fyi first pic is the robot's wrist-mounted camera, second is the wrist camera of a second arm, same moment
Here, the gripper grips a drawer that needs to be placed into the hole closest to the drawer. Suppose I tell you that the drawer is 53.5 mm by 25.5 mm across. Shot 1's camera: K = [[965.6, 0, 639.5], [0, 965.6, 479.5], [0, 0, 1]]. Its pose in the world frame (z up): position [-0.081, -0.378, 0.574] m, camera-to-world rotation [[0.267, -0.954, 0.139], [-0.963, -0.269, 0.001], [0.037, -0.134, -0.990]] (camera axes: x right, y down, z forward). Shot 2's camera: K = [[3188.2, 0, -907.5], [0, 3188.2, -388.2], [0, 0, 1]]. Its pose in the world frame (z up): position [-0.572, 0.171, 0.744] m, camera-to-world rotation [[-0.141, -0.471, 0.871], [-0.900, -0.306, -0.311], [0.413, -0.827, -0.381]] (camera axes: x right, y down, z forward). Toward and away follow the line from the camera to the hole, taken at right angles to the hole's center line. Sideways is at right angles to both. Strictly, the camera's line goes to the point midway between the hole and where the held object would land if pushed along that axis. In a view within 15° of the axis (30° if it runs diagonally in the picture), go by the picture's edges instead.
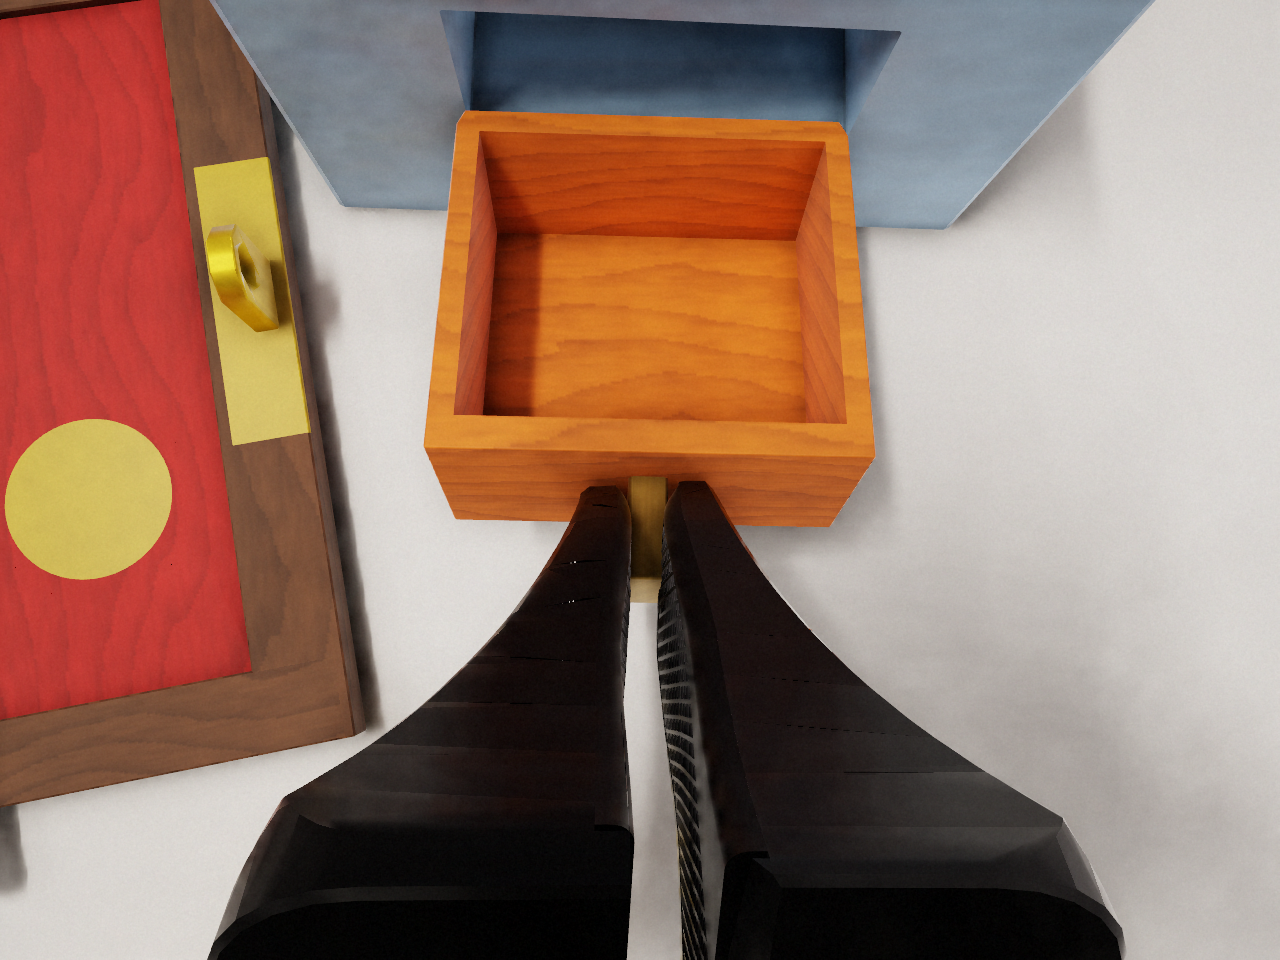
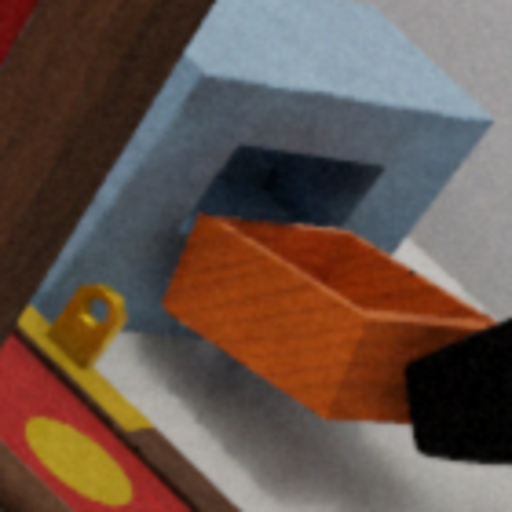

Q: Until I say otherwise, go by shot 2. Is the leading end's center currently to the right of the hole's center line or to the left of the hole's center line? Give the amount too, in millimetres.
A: 16.3 mm left
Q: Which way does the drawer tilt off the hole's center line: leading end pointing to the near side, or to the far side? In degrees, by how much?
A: 5.8° to the far side
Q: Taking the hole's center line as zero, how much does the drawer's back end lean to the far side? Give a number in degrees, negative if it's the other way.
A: -5.8
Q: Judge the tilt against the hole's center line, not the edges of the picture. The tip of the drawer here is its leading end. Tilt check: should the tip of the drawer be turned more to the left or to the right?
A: right
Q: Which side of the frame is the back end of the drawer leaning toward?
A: Right
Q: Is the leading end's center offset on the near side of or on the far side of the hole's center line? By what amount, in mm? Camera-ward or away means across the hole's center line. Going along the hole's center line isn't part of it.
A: 6.2 mm to the far side
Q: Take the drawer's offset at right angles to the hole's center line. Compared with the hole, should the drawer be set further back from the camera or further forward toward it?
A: Further forward
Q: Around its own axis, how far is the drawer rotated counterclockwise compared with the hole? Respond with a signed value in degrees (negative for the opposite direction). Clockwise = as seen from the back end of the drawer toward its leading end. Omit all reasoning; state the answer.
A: 0.8
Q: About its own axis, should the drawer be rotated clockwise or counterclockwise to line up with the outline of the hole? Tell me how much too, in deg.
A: 0.8° clockwise
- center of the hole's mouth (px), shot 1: [665, 82]
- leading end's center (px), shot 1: [649, 172]
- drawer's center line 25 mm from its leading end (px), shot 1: [648, 317]
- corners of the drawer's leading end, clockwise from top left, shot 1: [461, 106], [843, 118], [808, 228], [482, 219]
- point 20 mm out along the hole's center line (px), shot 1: [662, 226]
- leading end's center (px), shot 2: [251, 265]
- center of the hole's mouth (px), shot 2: [282, 198]
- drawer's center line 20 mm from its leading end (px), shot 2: [315, 306]
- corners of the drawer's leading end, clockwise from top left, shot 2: [197, 211], [340, 227], [302, 317], [159, 304]
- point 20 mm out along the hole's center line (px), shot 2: [337, 256]
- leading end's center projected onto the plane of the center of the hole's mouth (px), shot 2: [239, 253]
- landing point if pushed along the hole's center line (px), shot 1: [650, 145]
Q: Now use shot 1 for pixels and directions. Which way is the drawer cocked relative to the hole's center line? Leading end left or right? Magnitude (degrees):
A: 0.7° left
